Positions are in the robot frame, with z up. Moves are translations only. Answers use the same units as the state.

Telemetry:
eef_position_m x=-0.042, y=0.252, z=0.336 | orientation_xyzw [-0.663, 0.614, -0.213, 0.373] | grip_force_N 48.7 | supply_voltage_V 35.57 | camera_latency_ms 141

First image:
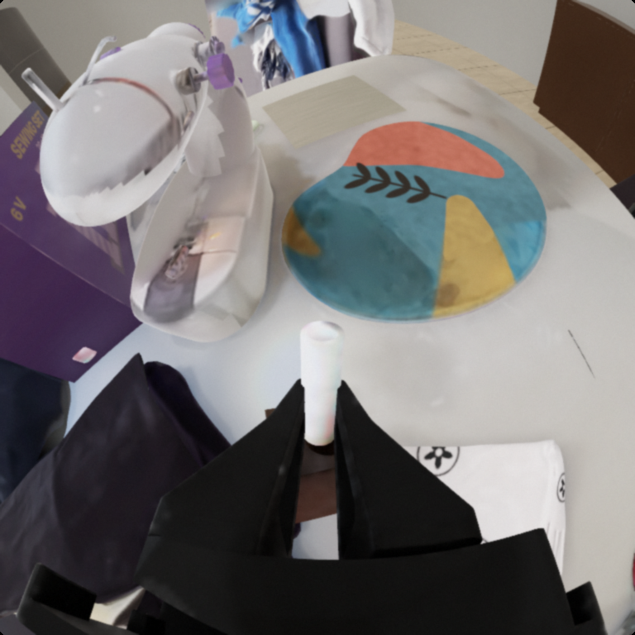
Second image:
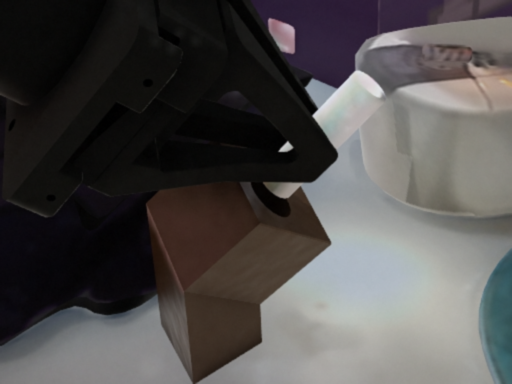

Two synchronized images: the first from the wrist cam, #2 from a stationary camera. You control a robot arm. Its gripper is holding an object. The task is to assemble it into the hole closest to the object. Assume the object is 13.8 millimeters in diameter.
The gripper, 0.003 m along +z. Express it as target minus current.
x=0.000, y=0.000, z=0.003
